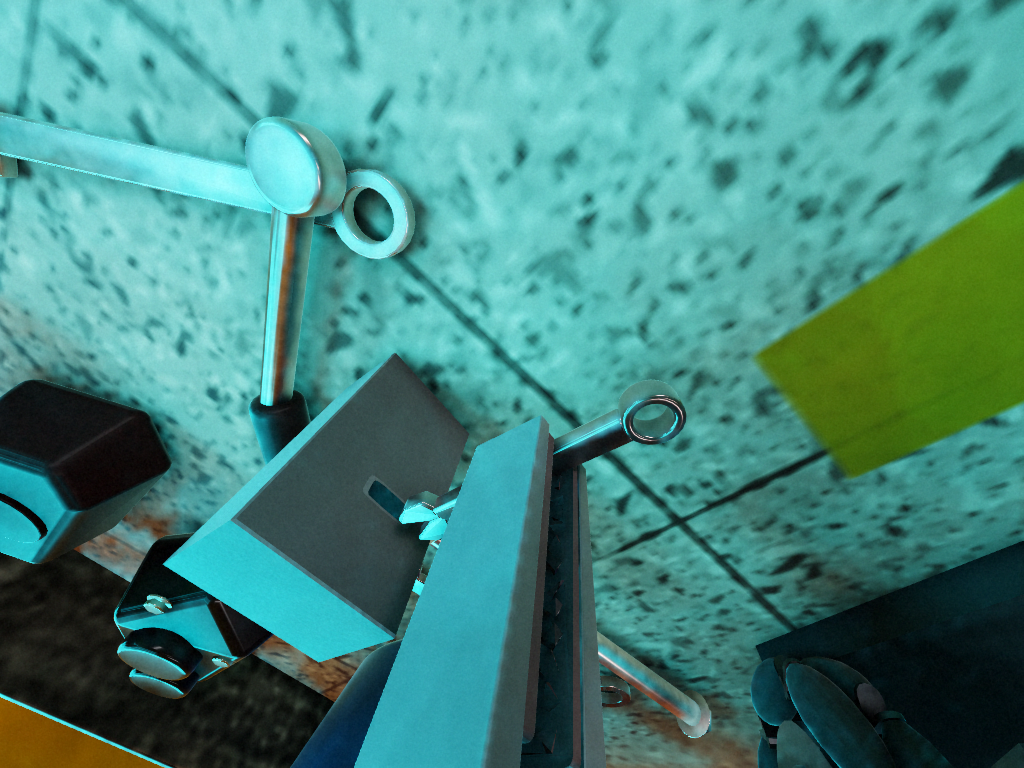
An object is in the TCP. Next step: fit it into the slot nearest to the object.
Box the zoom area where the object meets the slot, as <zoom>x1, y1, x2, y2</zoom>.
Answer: <zoom>320, 470, 500, 650</zoom>
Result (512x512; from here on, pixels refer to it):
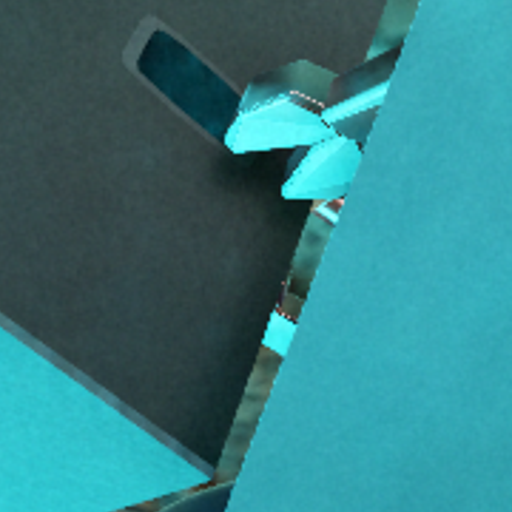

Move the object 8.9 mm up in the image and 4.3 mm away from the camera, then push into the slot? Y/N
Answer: Yes. It's already straight, so go ahead.

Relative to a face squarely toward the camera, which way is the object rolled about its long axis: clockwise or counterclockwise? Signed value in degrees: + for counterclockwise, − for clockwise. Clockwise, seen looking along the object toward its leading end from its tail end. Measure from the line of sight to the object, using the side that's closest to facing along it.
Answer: 36

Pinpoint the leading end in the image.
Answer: (261, 155)

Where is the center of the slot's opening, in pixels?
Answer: (198, 91)

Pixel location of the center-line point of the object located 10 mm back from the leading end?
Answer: (332, 121)

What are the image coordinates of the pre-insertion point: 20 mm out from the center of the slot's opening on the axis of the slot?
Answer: (329, 23)

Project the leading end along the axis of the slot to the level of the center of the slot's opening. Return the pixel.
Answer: (201, 183)

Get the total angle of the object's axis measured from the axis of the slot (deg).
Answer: 0
